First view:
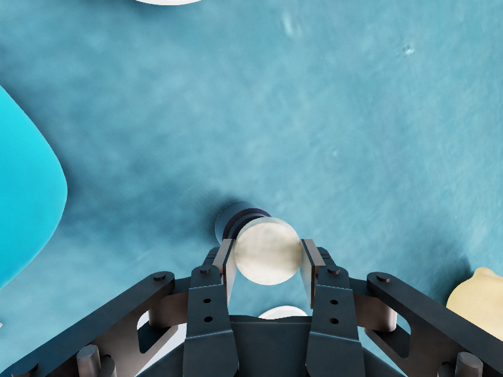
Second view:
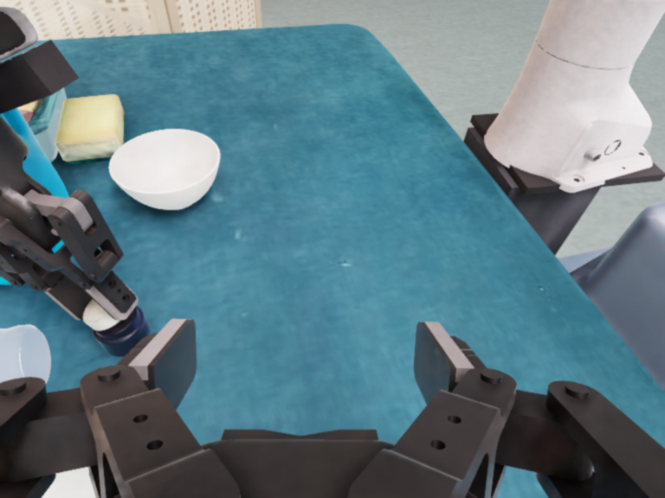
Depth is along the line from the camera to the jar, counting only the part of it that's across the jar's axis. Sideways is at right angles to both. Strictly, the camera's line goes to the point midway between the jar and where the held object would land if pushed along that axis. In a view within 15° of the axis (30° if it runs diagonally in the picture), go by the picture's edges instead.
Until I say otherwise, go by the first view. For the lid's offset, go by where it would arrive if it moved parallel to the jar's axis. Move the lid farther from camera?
No
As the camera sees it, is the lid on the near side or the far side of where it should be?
the far side
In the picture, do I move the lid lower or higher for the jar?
Move it lower in the picture.
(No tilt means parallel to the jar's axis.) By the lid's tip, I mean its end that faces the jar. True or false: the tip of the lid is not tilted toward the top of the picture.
False
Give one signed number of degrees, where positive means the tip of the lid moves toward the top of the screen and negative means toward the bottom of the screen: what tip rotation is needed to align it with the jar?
-19.0
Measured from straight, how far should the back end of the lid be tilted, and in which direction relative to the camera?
16.0°, away from the camera
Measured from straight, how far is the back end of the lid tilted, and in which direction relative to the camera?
16.0°, toward the camera
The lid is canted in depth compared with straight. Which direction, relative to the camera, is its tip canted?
Away from the camera
